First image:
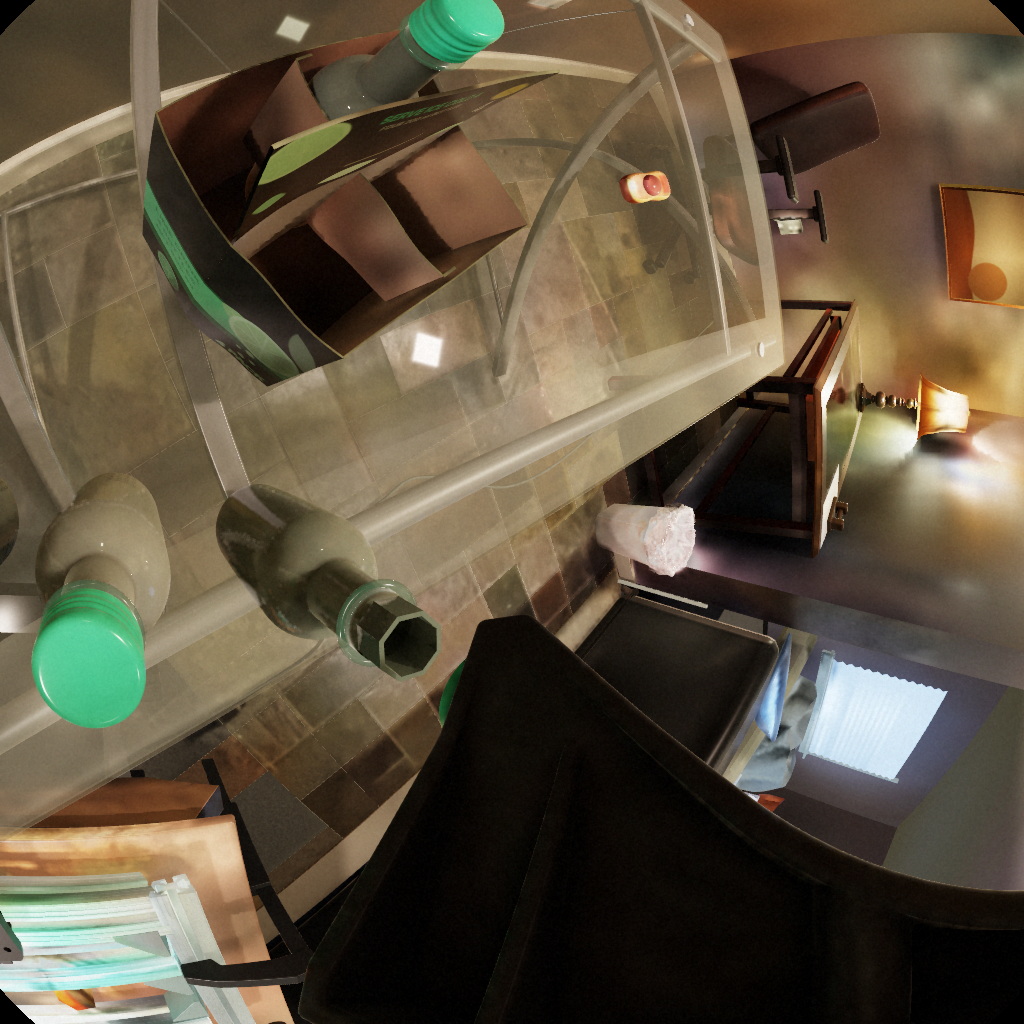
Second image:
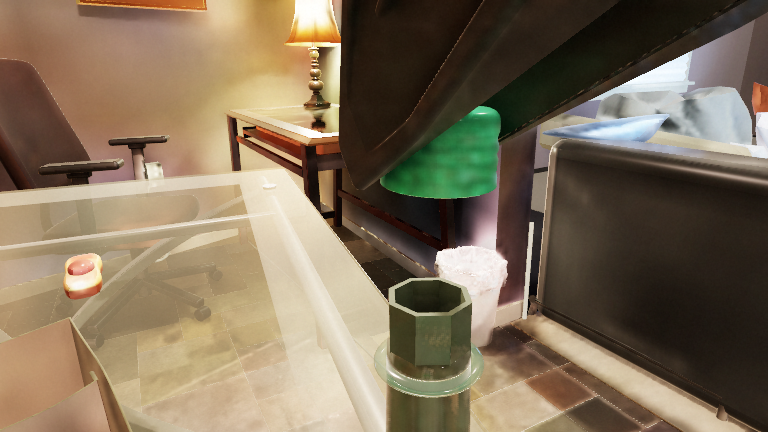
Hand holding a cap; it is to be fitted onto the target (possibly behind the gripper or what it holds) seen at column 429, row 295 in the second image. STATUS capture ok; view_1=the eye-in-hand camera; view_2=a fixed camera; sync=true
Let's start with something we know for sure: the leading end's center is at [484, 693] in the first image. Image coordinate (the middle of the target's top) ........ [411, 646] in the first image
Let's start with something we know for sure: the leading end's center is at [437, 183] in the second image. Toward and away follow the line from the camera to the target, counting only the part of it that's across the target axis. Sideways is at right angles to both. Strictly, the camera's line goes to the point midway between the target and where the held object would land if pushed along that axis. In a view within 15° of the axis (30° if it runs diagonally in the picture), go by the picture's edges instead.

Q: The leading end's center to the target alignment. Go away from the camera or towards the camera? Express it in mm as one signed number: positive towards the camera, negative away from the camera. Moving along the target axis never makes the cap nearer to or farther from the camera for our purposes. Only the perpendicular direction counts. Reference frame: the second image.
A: 2.8

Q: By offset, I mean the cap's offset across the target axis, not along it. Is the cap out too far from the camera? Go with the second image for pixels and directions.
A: Yes

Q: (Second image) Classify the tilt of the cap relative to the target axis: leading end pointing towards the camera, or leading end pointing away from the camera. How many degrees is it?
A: towards, 1°
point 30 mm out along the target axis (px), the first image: [486, 697]
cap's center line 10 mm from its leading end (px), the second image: [439, 138]
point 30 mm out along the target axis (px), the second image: [430, 169]
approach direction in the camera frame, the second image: [0.02, 0.95, 0.31]
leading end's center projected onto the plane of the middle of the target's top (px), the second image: [435, 290]
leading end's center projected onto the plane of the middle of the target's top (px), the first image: [419, 650]
